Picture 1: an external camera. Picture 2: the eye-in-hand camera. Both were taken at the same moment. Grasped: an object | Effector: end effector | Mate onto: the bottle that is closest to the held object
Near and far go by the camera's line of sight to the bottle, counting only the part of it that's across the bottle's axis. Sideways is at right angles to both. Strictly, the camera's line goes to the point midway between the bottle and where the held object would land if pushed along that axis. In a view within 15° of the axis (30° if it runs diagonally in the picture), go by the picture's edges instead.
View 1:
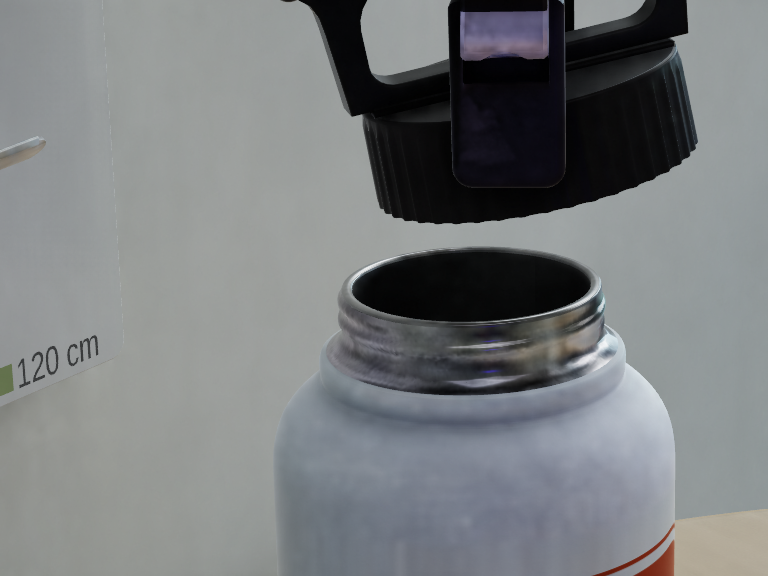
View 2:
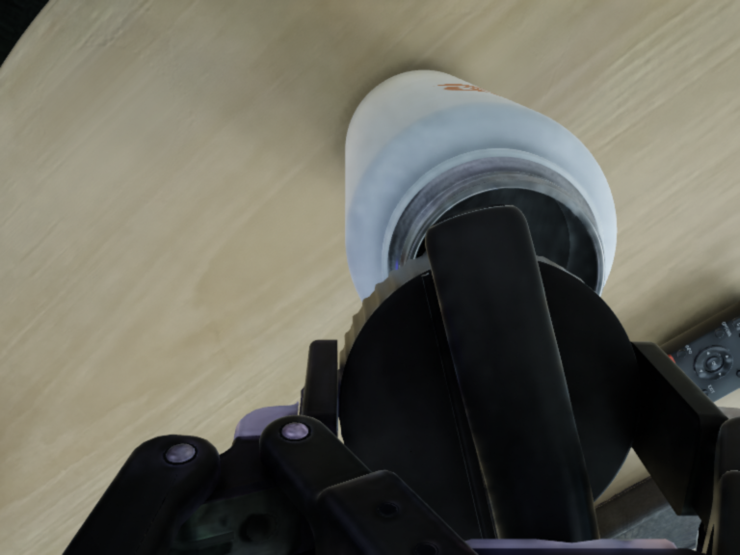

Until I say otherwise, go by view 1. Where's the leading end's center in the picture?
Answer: [537, 171]

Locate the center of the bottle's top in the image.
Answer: [470, 282]

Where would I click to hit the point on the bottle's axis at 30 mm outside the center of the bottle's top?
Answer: [468, 150]

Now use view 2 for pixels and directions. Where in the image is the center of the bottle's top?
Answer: [505, 280]

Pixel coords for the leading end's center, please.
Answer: [474, 377]

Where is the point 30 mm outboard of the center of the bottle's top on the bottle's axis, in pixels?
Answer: [532, 322]

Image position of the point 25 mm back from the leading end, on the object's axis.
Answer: [495, 412]

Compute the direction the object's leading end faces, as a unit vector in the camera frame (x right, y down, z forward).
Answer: [-0.03, -0.16, 0.99]

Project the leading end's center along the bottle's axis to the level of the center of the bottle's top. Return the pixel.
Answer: [456, 330]

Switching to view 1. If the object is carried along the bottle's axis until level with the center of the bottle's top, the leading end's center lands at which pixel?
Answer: [538, 300]

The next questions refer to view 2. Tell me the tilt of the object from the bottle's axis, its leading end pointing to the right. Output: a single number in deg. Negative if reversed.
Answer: -4

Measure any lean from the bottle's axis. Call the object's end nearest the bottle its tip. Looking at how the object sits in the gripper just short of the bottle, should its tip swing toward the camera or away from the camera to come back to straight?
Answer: Its tip should swing 9° toward the camera.

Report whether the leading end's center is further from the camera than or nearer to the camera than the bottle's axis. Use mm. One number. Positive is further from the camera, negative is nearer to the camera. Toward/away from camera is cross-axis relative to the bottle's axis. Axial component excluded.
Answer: +8

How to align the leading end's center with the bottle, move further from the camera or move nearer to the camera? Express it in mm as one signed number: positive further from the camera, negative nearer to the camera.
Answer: -8
